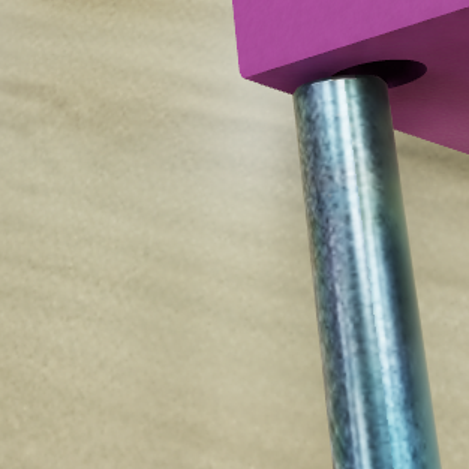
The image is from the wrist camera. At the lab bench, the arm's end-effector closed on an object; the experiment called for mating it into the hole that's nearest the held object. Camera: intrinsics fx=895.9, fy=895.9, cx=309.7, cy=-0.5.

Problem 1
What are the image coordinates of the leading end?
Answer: (339, 85)

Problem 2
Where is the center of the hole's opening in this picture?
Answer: (376, 76)

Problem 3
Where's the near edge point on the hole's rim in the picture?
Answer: (375, 61)

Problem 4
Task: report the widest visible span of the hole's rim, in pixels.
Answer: 101

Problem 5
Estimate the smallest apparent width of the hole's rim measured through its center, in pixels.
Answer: 29

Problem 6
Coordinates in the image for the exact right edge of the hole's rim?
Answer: (427, 69)

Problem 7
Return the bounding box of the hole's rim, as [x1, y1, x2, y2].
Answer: [326, 59, 426, 92]

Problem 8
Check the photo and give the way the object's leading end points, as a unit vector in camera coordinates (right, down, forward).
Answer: [-0.11, -0.94, 0.31]

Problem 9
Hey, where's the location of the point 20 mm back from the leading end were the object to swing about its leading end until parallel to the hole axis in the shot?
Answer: (366, 276)

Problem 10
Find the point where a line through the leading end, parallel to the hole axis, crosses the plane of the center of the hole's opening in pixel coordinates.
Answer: (338, 77)

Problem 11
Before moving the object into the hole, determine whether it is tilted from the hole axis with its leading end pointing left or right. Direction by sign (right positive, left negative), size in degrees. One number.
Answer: 1

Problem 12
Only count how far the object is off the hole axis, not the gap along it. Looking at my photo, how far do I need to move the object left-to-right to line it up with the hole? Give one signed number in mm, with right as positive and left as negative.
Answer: +4.2 mm

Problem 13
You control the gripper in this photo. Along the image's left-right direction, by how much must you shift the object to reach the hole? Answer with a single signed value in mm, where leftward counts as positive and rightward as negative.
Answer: -4.2 mm

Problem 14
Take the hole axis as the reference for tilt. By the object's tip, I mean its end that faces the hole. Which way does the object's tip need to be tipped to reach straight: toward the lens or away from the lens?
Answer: Away from the lens, by 4°.

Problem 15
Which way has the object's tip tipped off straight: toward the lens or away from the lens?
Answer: Toward the lens, by 4°.

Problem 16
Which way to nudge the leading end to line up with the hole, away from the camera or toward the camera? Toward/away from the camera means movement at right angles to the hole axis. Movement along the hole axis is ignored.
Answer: Away
